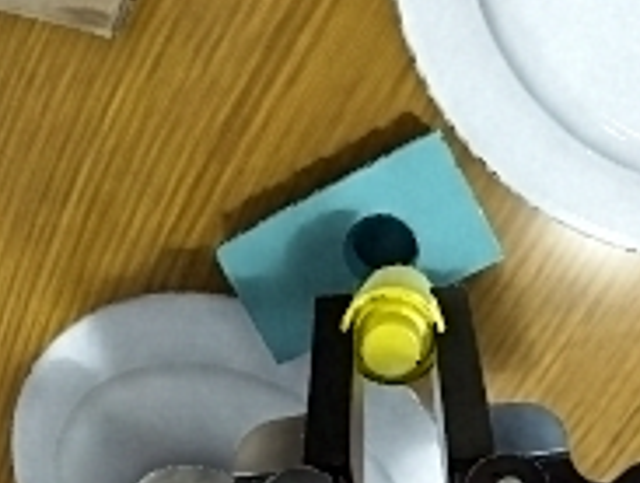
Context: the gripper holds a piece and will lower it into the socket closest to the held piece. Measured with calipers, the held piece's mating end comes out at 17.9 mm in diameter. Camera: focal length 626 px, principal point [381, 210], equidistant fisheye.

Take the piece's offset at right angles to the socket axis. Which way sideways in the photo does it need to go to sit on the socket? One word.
left

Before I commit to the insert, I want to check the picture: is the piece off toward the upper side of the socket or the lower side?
It's off toward the lower side in the picture.
